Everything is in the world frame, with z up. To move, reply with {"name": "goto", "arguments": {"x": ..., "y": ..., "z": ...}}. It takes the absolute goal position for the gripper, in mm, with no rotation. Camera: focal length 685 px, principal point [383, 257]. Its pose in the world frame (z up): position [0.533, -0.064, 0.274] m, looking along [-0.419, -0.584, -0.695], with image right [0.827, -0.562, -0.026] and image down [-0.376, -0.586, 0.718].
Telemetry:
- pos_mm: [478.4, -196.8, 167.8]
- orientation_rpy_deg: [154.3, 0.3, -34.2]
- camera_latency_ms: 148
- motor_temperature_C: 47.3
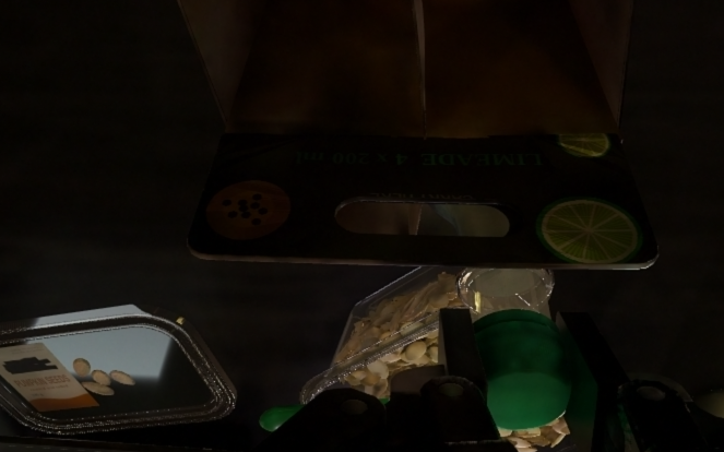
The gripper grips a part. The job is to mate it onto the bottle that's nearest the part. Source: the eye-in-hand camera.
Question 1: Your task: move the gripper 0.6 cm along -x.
{"name": "goto", "arguments": {"x": 472.4, "y": -196.8, "z": 167.8}}

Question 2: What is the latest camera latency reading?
148 ms

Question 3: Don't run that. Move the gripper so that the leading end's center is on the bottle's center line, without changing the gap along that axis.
{"name": "goto", "arguments": {"x": 478.1, "y": -198.7, "z": 167.8}}
